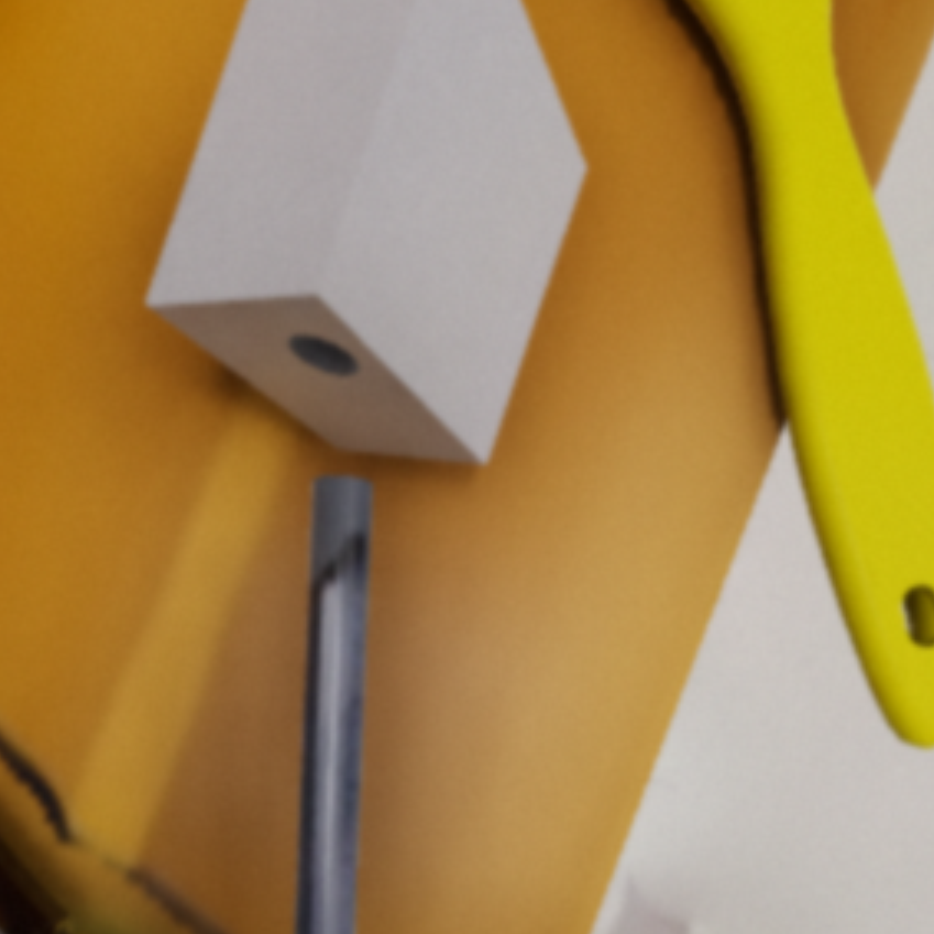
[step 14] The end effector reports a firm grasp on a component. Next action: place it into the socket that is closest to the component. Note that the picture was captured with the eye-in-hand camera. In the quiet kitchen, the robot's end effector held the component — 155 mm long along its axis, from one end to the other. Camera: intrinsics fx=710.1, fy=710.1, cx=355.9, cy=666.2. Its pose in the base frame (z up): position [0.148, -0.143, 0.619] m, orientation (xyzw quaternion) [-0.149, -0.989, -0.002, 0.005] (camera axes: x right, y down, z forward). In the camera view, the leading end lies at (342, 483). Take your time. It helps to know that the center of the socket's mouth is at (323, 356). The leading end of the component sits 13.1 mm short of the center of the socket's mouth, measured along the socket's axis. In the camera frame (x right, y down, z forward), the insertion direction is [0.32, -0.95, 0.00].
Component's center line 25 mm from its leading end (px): (334, 699)
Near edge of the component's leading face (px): (346, 475)
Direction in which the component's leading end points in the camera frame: [0.04, -1.00, -0.02]
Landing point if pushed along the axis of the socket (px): (378, 375)
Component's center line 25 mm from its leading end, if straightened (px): (272, 688)
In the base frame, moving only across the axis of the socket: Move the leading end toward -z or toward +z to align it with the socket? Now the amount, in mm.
0 mm
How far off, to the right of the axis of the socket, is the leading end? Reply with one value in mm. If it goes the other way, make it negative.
7
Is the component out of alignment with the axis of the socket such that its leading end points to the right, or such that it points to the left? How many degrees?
16° left
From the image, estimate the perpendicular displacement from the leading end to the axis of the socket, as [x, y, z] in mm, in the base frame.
[5.4, -3.9, 0.1]
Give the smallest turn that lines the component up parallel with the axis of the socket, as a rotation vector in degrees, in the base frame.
[1, -1, -16]
